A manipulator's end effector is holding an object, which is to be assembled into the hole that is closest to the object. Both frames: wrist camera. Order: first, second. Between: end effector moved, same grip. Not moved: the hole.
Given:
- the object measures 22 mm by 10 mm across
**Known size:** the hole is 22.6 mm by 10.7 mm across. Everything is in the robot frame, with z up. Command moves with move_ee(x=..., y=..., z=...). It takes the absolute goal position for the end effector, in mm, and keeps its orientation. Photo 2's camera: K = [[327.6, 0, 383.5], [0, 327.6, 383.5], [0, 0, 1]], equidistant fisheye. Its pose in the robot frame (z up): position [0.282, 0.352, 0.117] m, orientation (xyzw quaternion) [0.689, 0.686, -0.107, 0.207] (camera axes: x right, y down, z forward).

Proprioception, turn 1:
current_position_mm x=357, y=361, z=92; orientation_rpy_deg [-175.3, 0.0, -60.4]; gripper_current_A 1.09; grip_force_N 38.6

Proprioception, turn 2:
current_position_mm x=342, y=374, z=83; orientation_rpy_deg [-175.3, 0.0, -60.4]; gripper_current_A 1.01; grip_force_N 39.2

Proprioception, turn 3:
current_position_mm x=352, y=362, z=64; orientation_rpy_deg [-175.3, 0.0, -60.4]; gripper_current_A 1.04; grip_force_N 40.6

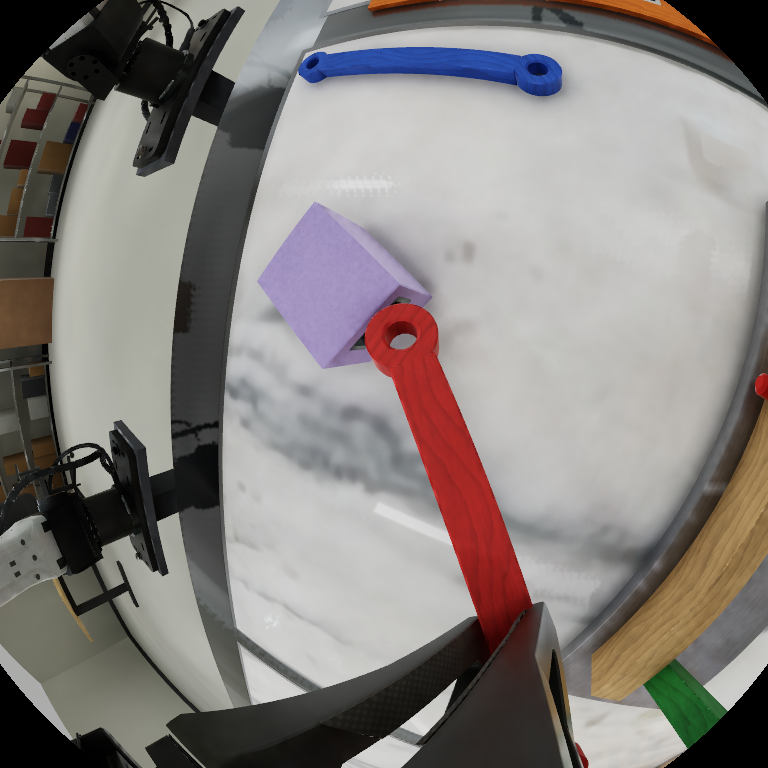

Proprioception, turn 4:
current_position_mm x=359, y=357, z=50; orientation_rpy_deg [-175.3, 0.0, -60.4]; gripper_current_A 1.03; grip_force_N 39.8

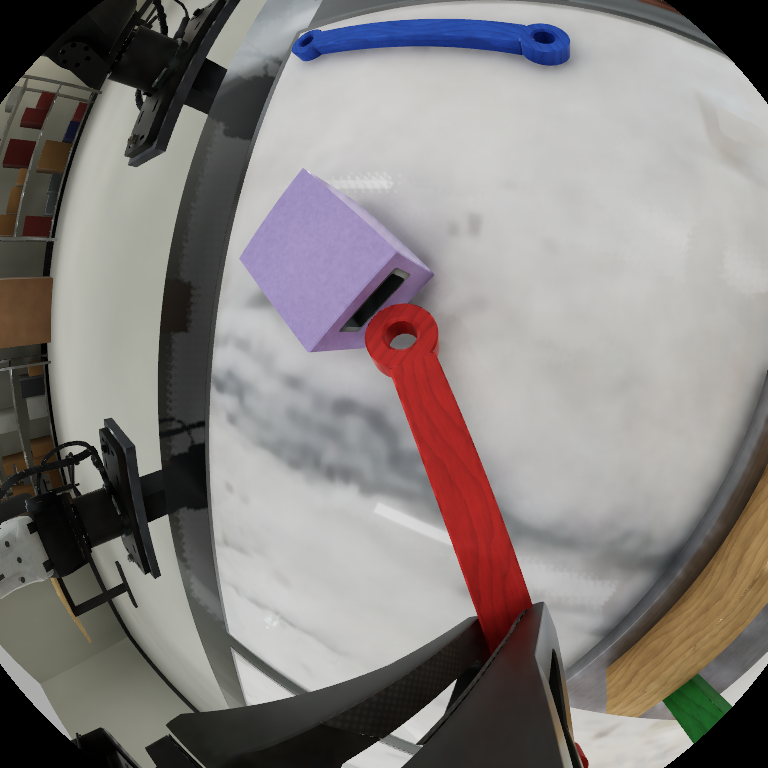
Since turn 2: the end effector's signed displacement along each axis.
x=17, y=-17, z=-33
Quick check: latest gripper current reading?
1.03 A
